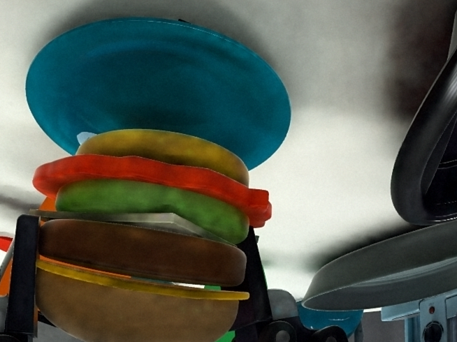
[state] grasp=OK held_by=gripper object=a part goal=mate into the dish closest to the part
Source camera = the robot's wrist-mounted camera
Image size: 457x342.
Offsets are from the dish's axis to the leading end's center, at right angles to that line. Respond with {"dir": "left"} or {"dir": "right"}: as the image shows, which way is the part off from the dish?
{"dir": "right"}
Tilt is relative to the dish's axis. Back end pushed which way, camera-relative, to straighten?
Toward the camera.
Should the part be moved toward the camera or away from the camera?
toward the camera
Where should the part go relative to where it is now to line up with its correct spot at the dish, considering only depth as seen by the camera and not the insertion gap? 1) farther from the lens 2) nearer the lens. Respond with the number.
2
